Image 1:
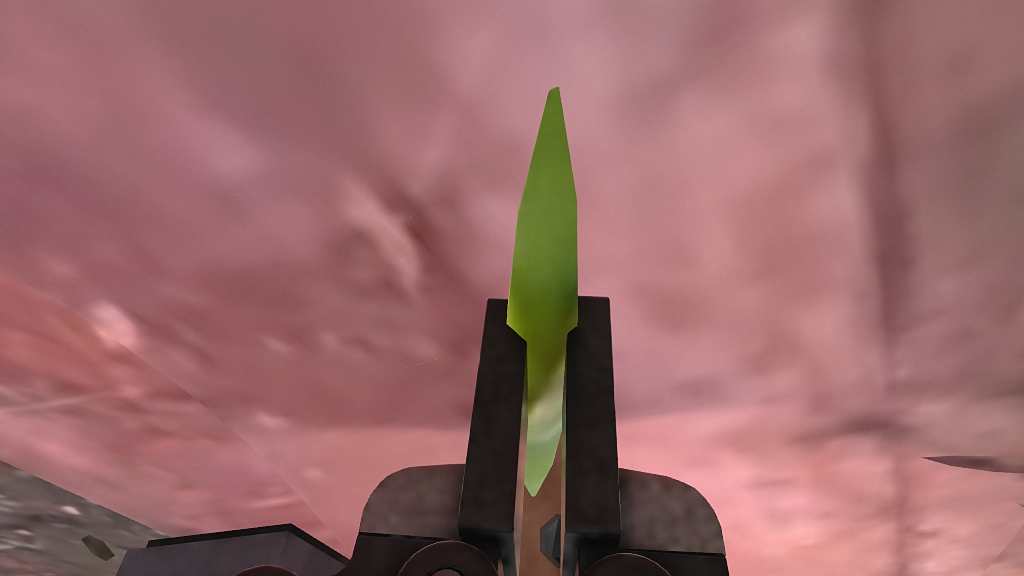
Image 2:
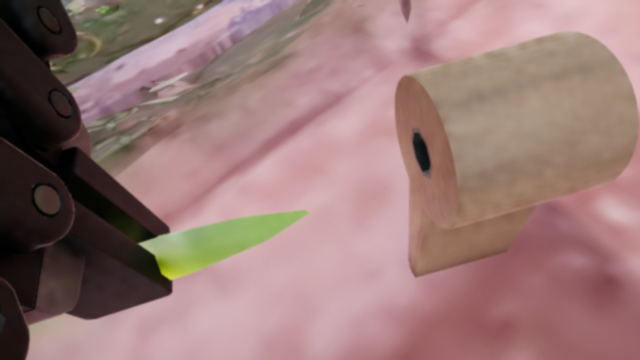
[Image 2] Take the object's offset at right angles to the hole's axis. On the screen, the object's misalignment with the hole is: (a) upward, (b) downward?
(b) downward
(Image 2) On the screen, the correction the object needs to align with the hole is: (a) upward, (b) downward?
(a) upward
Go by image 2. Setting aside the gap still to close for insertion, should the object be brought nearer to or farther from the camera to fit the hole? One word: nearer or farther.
farther
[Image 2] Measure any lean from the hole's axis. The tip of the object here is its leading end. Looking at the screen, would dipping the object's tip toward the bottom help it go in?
Yes
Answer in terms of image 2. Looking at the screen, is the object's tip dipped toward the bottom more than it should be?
No
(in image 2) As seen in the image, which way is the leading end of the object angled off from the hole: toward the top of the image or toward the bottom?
top
